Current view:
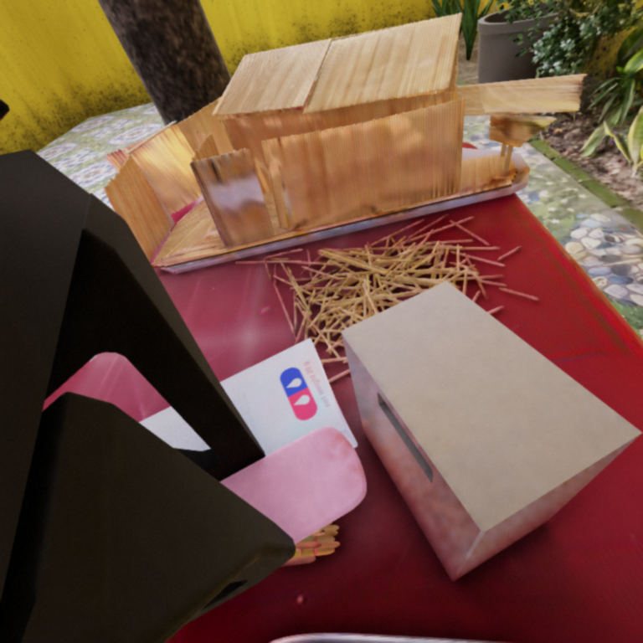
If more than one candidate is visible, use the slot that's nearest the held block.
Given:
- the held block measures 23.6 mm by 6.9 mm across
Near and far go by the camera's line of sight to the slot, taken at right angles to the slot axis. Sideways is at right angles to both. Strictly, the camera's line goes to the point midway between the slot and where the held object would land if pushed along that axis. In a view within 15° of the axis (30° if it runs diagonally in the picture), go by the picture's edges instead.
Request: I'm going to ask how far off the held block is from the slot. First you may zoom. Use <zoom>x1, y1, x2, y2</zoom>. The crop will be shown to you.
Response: <zoom>150, 320, 440, 610</zoom>
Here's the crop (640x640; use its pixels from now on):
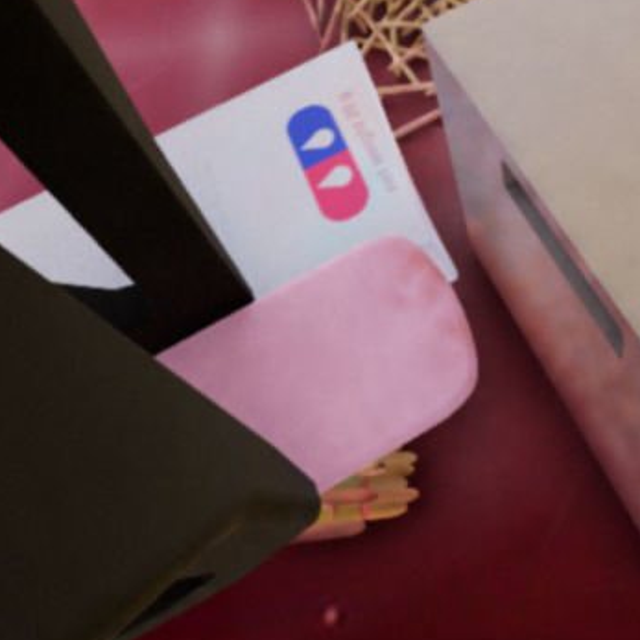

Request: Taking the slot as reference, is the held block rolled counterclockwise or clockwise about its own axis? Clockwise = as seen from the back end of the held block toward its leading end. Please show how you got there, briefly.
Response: Across its leading end, its midline runs from [427, 242] to [486, 354]
Matched to the slot, that would run from [428, 247] to [486, 350]
So it's rolled about 14° clockwise
=> clockwise

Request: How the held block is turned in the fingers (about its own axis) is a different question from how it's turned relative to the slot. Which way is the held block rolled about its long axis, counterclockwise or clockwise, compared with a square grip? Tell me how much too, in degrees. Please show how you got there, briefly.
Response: Across its leading end, its midline runs from [427, 242] to [486, 354]
Square in the fingers, that would run from [428, 246] to [486, 350]
So it's rolled about 14° clockwise
=> clockwise, 14°

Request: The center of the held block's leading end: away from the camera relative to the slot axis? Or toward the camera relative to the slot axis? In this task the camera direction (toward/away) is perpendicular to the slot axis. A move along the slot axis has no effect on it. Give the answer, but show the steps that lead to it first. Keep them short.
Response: Leading end at [455, 296], slot at [556, 251]
Gap along the axis ≈ 11.9 mm
Pushed straight in, it lands at [532, 254]
Its miss has a component of 22.9 px away from the camera
Scale that way ≈ 1.58 px/mm
Offset = 22.9 / 1.58 = 14.5 mm
=> away

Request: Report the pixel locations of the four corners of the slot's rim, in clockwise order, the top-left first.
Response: [499, 154], [624, 334], [621, 361], [504, 187]

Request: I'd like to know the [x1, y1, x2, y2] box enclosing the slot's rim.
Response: [499, 154, 624, 361]

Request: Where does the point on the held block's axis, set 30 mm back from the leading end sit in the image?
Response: [252, 412]

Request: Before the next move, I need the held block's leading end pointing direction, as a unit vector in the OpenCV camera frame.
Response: [0.89, -0.44, 0.14]

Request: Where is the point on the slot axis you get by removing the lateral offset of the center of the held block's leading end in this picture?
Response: [468, 299]
